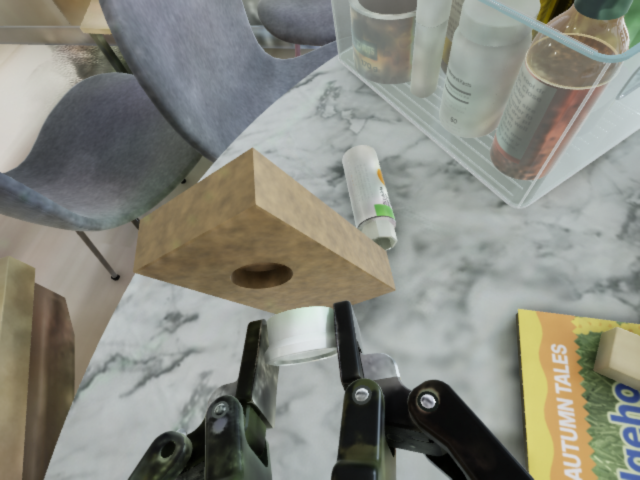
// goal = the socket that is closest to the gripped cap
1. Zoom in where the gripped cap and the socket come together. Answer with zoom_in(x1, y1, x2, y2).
zoom_in(190, 200, 420, 430)
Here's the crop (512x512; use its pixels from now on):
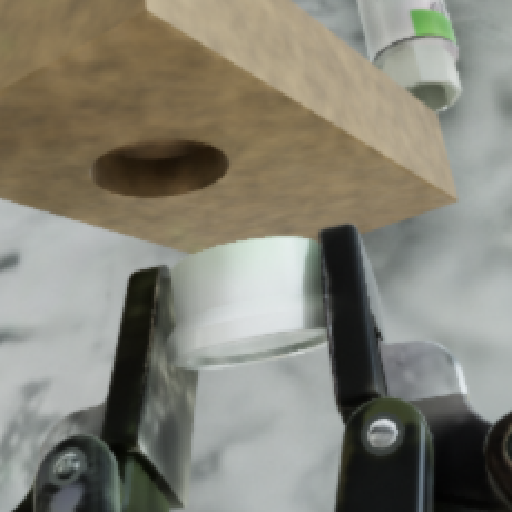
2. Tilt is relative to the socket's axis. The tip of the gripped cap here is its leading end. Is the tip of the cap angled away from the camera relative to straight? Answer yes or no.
no
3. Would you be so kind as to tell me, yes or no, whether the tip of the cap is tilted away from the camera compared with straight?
No
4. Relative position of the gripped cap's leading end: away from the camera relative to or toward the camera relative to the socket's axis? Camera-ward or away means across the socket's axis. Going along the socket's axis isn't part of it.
toward
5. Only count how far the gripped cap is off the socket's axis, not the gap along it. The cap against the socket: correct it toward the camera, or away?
away
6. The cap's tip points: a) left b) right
a
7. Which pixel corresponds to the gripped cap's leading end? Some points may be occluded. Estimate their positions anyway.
(246, 259)
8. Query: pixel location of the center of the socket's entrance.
(160, 170)
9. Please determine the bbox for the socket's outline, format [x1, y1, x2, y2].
[89, 139, 229, 197]
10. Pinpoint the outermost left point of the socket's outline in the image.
(90, 176)
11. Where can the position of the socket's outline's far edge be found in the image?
(165, 196)
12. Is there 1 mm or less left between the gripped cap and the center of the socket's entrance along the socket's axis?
no
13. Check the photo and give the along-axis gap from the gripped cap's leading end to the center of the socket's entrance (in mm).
27.7 mm
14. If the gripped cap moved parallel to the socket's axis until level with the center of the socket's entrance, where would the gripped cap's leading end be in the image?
(232, 130)
